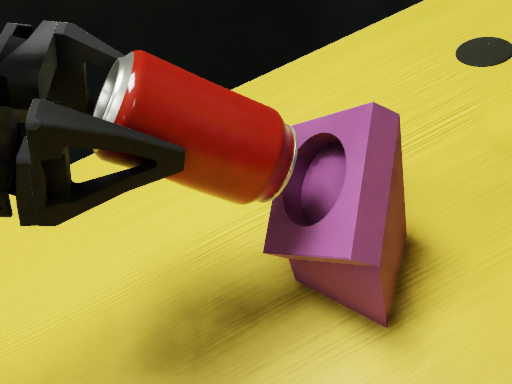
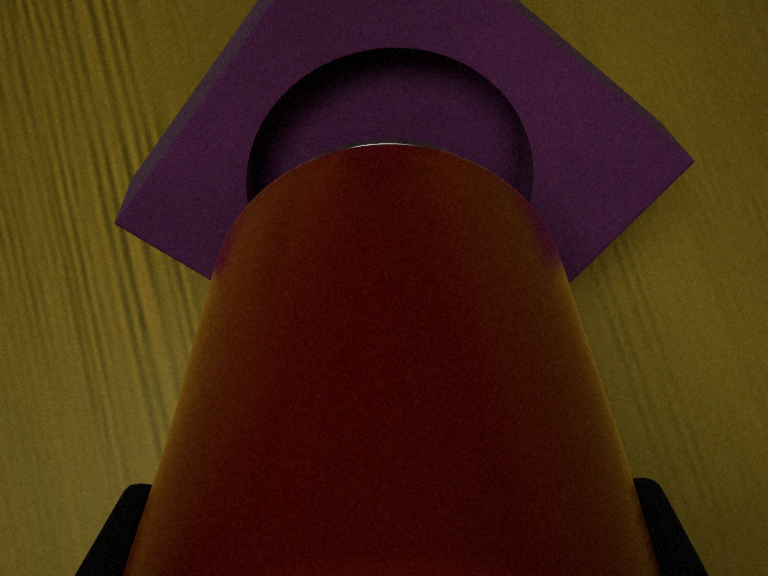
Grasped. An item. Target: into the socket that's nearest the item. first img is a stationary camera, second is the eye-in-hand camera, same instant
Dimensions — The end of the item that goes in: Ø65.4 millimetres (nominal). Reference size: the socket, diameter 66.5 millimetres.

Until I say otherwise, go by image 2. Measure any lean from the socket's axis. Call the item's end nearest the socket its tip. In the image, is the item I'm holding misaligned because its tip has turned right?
Yes

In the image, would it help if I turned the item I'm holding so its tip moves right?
No

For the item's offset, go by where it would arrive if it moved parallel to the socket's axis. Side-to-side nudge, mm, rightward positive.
3.1 mm

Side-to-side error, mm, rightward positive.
-3.1 mm
